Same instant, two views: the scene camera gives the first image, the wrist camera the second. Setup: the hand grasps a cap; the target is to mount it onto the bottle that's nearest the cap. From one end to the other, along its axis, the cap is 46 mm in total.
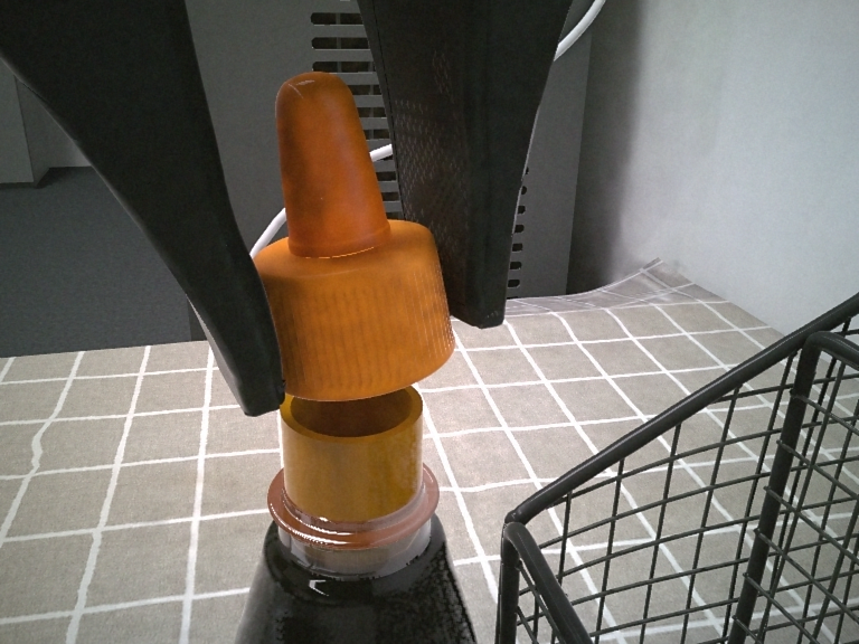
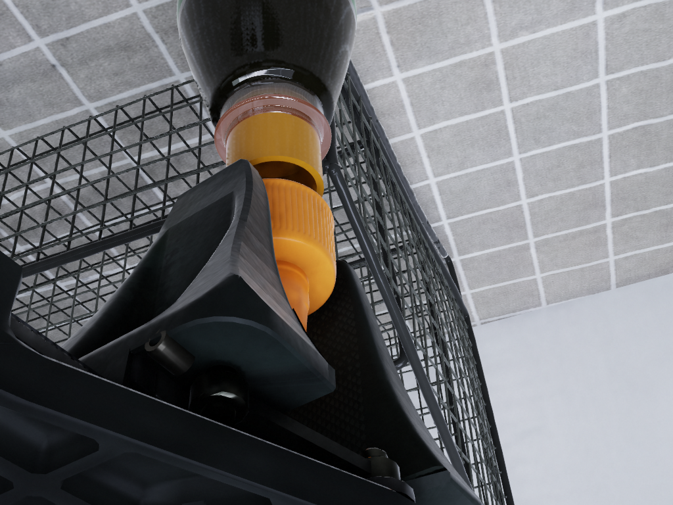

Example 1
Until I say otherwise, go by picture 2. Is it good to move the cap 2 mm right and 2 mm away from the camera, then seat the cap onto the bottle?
Not yet. That move goes the wrong way. Swing the cap's back end 9° away from the camera, pivoting on its leading end. Move the cap 2 mm right and 2 mm toward the camera. Then slide it straight on.
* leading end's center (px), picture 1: [362, 356]
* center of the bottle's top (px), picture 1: [352, 403]
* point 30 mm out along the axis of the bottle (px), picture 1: [349, 241]
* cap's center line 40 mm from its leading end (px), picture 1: [318, 114]
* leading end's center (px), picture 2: [270, 227]
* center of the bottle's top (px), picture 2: [275, 190]
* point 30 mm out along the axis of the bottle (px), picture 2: [279, 286]
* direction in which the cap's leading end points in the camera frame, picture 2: [-0.10, -0.68, 0.73]
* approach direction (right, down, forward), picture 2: [-0.08, -0.79, 0.61]
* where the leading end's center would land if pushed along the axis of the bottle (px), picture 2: [269, 197]
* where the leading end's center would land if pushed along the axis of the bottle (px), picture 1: [363, 409]

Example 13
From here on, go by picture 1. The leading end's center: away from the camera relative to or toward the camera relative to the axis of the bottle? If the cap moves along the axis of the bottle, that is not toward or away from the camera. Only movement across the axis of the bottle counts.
toward

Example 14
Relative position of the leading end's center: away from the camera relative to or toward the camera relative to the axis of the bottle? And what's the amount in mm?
toward, 2 mm
